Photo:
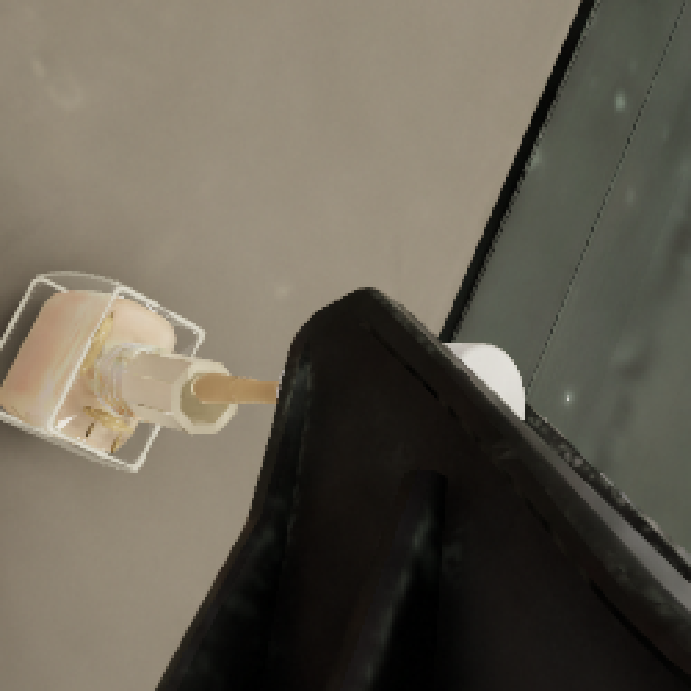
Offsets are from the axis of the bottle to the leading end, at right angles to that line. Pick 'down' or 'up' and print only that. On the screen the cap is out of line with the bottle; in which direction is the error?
up
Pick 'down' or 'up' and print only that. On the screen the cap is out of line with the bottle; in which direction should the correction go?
down
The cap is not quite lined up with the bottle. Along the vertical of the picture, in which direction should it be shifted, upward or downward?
Downward
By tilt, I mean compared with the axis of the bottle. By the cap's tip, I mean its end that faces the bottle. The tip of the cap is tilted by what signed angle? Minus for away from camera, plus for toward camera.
+8°
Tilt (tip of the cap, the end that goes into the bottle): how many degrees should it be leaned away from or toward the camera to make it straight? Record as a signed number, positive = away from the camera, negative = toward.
8°
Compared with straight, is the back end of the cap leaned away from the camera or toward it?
Away from the camera
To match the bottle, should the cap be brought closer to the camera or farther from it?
Farther
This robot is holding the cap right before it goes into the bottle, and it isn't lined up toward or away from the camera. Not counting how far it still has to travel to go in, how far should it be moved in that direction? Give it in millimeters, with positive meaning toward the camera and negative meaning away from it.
-3 mm
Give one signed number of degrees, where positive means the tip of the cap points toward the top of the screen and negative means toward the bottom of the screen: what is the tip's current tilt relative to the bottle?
-5
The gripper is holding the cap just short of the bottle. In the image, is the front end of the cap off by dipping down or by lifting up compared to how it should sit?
down
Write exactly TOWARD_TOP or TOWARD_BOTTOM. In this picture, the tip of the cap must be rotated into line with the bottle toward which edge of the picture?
TOWARD_TOP
